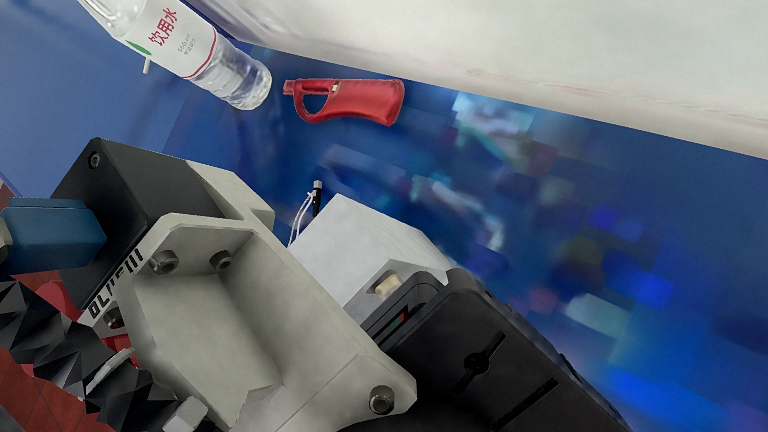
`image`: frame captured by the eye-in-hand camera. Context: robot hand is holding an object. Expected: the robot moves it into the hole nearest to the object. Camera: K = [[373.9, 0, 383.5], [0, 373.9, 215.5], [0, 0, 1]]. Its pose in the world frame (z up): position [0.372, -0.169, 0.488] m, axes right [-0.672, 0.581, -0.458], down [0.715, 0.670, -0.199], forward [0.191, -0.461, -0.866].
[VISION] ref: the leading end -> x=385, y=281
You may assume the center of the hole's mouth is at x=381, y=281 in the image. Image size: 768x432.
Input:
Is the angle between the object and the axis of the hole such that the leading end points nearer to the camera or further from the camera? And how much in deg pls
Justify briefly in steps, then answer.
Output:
If it were straight, the object would be seen about 70° from end-on
It's seen about 71° from end-on
Its tail end leans 71 - 70 = 1° further from the camera, so its leading end points nearer to the camera
Final answer: Nearer, 1 degree
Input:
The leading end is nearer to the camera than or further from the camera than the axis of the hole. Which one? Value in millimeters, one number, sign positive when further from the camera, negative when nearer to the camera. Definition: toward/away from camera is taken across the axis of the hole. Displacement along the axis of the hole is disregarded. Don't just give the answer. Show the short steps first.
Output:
Leading end at x=385, y=281, hole at x=381, y=281
Gap along the axis ≈ 2.3 mm
Pushed straight in, it lands at x=383, y=278
Its miss has a component of 1.8 px nearer to the camera
Scale that way ≈ 0.65 px/mm
Offset = 1.8 / 0.65 = 2.8 mm
Final answer: -2.8
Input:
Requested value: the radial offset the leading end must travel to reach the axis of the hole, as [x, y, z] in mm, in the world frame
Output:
[2.4, 0.0, -2.2]
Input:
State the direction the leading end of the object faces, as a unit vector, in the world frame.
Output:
[-0.02, -1.00, 0.01]
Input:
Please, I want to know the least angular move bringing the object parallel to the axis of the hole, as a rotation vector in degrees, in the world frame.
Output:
[0, 0, 1]
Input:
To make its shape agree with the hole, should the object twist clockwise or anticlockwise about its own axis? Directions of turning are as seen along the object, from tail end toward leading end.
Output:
Anticlockwise
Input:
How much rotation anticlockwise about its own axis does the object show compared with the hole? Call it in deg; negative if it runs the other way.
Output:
-10
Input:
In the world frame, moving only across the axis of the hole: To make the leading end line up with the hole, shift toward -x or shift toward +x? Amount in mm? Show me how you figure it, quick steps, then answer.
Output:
Move to the right ≈ -1.6 mm, along [-0.94, 0.00, -0.33]
Move further from the camera ≈ 2.8 mm, along [0.33, 0.00, -0.94]
x: -1.6 × -0.94 + 2.8 × 0.33 = 2.4 mm
Final answer: +x, 2.4 mm
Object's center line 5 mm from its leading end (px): x=390, y=289
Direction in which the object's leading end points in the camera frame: [-0.57, -0.69, 0.45]
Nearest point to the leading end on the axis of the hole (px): x=384, y=285
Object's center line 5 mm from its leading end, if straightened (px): x=391, y=289
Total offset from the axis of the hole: 3.2 mm
